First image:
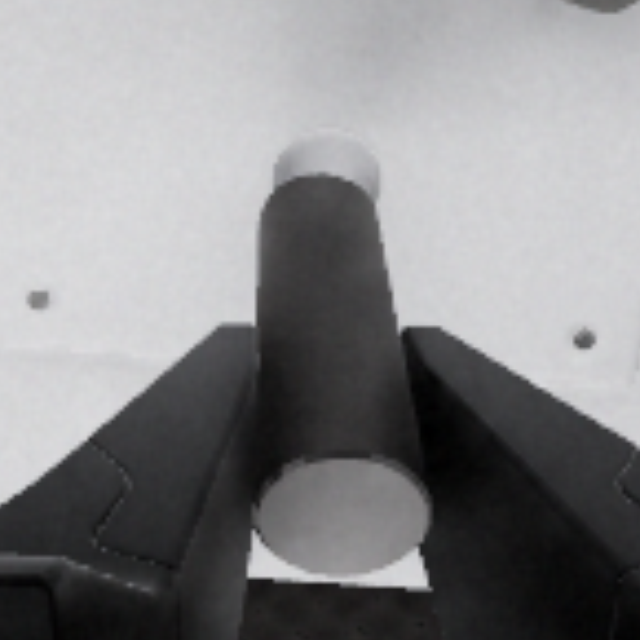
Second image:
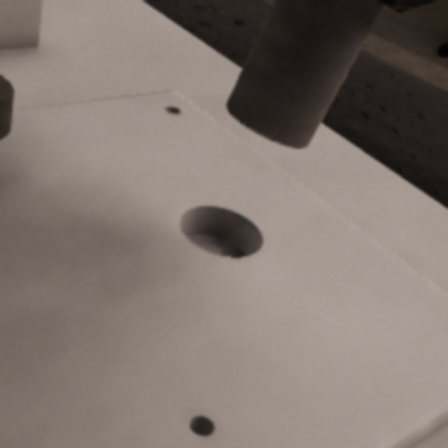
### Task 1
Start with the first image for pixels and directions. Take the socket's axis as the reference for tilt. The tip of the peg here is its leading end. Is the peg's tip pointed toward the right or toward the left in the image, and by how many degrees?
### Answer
Toward the right, 4°
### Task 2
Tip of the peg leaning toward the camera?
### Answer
Yes
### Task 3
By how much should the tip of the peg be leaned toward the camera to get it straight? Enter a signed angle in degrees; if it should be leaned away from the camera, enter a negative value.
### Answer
-13°
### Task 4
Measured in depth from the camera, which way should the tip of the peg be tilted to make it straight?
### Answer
Away from the camera
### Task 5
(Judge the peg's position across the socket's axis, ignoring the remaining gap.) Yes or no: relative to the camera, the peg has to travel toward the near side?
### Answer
No
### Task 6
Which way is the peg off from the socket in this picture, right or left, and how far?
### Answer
Left, 2.7 mm
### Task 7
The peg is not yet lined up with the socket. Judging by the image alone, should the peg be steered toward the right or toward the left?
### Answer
Toward the right
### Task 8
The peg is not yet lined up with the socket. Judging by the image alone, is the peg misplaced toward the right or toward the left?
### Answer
Toward the left
